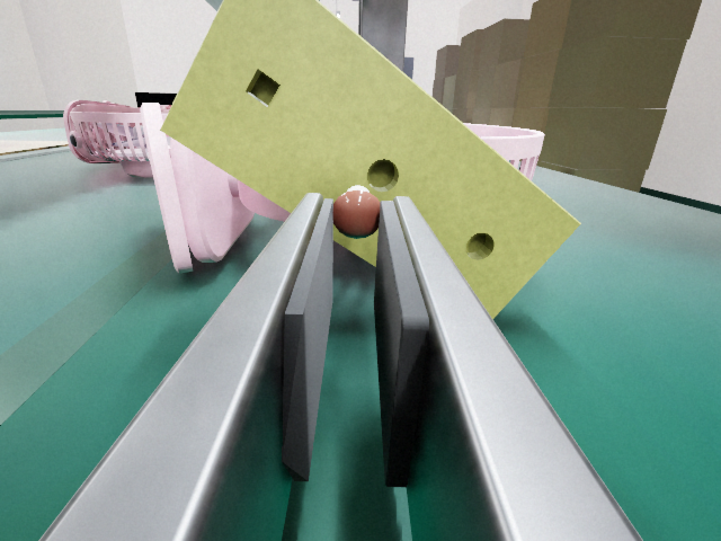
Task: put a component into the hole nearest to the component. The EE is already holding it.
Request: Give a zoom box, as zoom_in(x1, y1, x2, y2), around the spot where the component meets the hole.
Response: zoom_in(270, 120, 420, 270)
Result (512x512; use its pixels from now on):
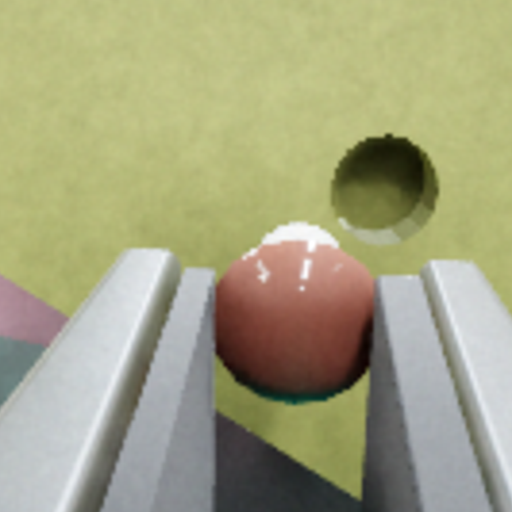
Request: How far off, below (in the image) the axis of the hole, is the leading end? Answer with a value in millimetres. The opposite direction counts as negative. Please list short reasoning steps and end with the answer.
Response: Leading end at (299, 265), hole at (384, 191)
Gap along the axis ≈ 23.5 mm
Pushed straight in, it lands at (279, 210)
Its miss has a component of 18.0 px toward the bottom of the picture
Scale that way ≈ 10.91 px/mm
Offset = 18.0 / 10.91 = 1.6 mm
=> 1.6
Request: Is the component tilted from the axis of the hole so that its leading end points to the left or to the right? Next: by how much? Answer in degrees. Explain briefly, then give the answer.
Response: Leading end at (299, 265)
10 mm back along its center line: (297, 328)
If it were straight, that would be at (310, 296)
The difference has a component of 13.1 px to the left
At about 14.52 px/mm, that's 13.1 / 14.52 = 0.9 mm
Its back end leans asin(0.9 / 10) = 5° that way, so its leading end points to the right
=> Right, 5 degrees
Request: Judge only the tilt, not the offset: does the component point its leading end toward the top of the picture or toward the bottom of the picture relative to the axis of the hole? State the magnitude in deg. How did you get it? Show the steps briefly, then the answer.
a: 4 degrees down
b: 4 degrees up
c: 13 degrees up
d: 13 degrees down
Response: Leading end at (299, 265)
10 mm back along its center line: (297, 328)
If it were straight, that would be at (310, 296)
The difference has a component of 32.9 px toward the bottom of the picture
At about 14.18 px/mm, that's 32.9 / 14.18 = 2.3 mm
Its back end leans asin(2.3 / 10) = 13° that way, so its leading end points toward the top of the picture
=> c
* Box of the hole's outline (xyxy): [331, 136, 438, 244]
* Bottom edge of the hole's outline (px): (383, 245)
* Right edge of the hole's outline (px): (439, 190)
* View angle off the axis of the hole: 12 degrees
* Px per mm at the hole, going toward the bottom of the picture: 10.9
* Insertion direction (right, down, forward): [-0.08, -0.40, 0.91]
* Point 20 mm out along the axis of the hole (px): (420, 232)
